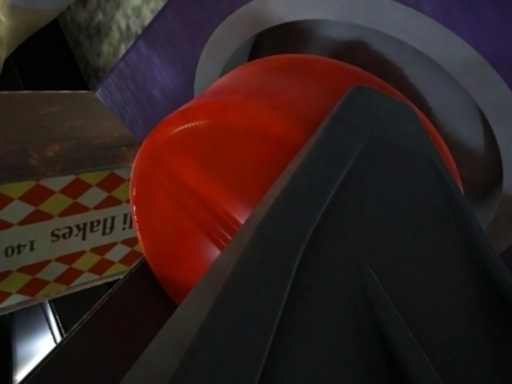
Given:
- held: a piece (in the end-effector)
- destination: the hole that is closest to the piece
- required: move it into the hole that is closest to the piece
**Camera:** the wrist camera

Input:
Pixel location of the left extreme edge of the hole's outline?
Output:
(216, 85)

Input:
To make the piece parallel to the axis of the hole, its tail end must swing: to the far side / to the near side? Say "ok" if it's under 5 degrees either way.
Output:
far side

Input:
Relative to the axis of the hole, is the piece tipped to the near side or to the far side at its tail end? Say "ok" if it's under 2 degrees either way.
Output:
near side

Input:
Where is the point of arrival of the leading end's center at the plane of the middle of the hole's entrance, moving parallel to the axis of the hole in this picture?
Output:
(323, 176)

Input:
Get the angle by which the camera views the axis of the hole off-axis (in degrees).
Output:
46.2 degrees

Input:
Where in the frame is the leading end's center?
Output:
(310, 197)

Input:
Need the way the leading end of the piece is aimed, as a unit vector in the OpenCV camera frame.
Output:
[0.47, -0.50, 0.73]

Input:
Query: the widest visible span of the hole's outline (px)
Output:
309 px

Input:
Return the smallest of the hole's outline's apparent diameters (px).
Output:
219 px

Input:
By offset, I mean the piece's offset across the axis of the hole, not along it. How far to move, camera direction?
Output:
6.0 mm toward the camera.

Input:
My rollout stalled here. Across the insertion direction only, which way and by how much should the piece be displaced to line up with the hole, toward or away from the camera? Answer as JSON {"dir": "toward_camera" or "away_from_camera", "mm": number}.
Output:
{"dir": "toward_camera", "mm": 6.0}

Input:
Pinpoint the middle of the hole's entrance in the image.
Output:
(339, 161)
